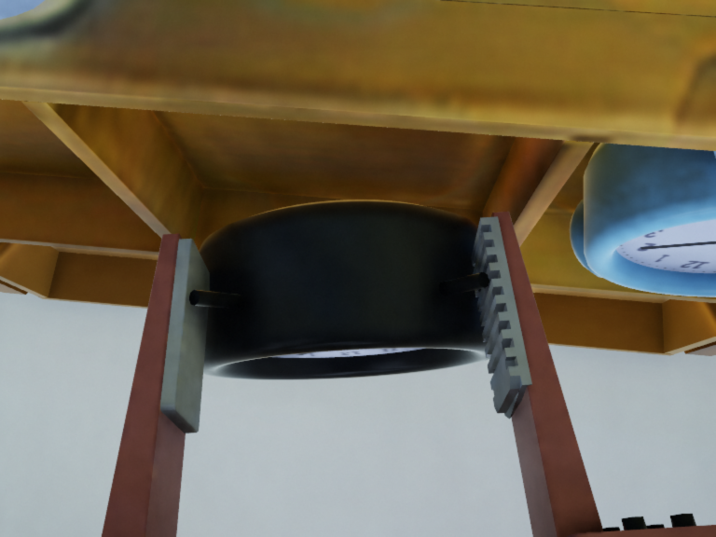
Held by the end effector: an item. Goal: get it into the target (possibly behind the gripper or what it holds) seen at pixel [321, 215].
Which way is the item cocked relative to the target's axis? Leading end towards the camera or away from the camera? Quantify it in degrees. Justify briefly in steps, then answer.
If it were straight, the item would be seen about 72° from end-on
It's seen about 73° from end-on
Its tail end leans 73 - 72 = 1° away from the camera, so its leading end points towards the camera
Final answer: towards, 1°
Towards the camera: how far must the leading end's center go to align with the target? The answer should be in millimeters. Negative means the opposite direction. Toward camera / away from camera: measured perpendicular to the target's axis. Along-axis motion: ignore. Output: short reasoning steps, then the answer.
Leading end at (342, 242), target at (321, 215)
Gap along the axis ≈ 11.9 mm
Pushed straight in, it lands at (346, 206)
Its miss has a component of 11.7 px towards the camera
Scale that way ≈ 1.14 px/mm
Offset = 11.7 / 1.14 = 10.3 mm
Final answer: -10.3
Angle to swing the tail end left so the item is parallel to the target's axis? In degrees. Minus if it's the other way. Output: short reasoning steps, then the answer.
Leading end at (342, 242)
30 mm back along its center line: (347, 340)
If it were straight, that would be at (331, 339)
The difference has a component of 16.0 px right
At about 3.43 px/mm, that's 16.0 / 3.43 = 4.7 mm
Its tail end leans asin(4.7 / 30) = 9° that way, so its leading end points left
Final answer: +9
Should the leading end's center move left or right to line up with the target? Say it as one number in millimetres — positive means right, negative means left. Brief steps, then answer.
Leading end at (342, 242), target at (321, 215)
Gap along the axis ≈ 11.9 mm
Pushed straight in, it lands at (346, 206)
Its miss has a component of 23.4 px right
Scale that way ≈ 3.15 px/mm
Offset = 23.4 / 3.15 = 7.4 mm
Final answer: -7.4
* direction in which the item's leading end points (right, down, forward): [-0.06, -0.97, 0.25]
